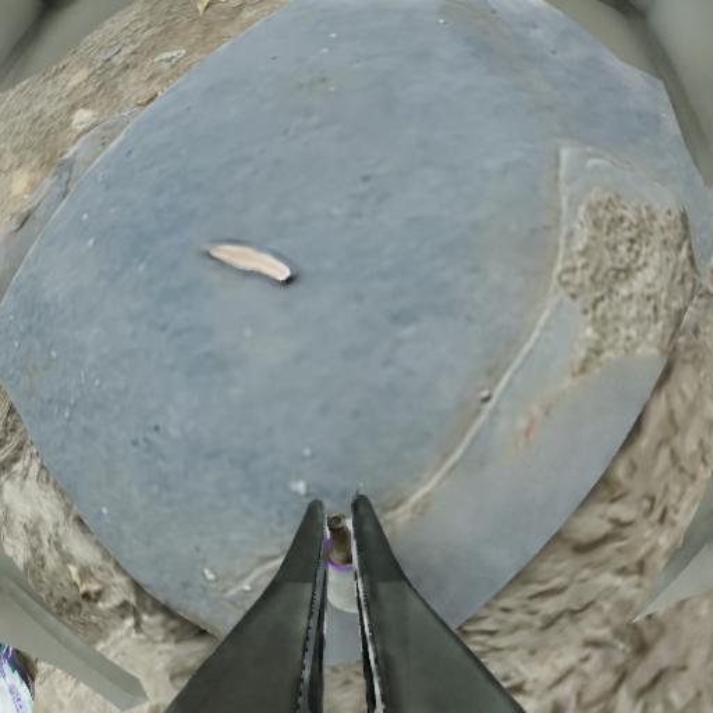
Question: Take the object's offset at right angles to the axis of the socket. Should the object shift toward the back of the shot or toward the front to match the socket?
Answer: Toward the back

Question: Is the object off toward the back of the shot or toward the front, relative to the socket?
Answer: Toward the front
